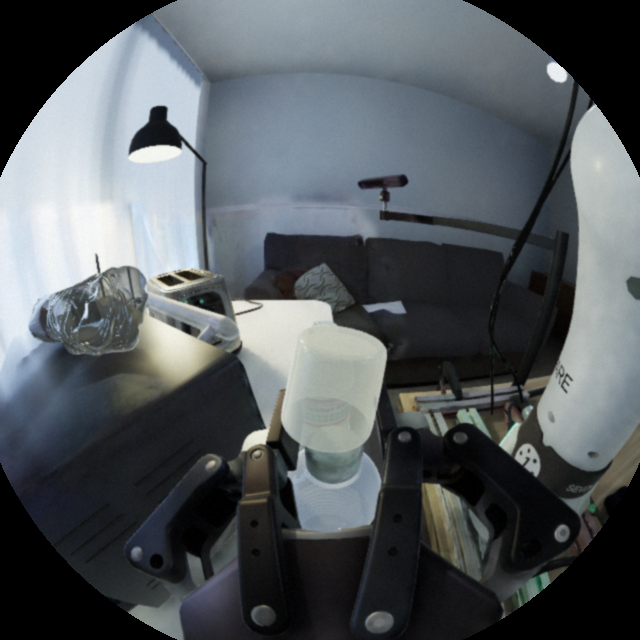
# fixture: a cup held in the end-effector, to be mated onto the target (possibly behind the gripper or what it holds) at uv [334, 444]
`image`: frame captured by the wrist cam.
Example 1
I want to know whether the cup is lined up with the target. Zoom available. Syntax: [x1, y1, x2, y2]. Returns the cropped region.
[240, 300, 420, 480]
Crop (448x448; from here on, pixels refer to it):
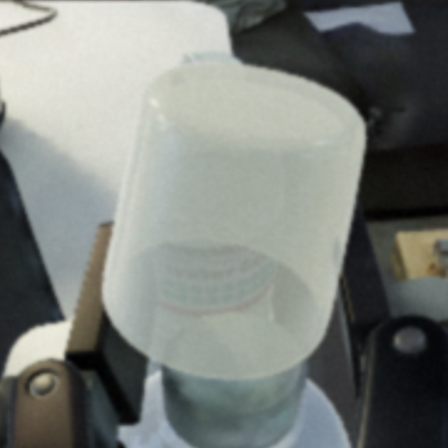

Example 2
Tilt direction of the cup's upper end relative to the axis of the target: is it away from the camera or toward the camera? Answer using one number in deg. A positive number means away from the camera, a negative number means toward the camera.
+8

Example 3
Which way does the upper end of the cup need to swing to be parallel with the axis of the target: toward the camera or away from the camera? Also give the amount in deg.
toward, 8°

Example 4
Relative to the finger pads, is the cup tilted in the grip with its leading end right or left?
left

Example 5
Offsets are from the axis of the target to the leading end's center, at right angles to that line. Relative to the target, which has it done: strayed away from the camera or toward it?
away

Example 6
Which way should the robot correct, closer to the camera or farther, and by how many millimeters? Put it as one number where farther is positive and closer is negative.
-3.8 mm

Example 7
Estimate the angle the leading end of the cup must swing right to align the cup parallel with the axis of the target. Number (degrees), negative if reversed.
+8

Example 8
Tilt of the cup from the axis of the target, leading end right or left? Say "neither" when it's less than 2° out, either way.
left

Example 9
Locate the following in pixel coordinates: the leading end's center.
(216, 299)

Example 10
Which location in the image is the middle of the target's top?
(234, 360)

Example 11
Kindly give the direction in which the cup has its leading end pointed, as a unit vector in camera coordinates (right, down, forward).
[-0.15, 0.95, 0.27]

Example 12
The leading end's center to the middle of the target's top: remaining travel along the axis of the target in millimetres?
13.0 mm

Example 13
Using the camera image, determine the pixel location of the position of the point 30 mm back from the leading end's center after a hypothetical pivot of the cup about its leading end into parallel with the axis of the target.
(220, 159)

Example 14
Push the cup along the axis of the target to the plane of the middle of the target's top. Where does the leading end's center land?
(214, 344)
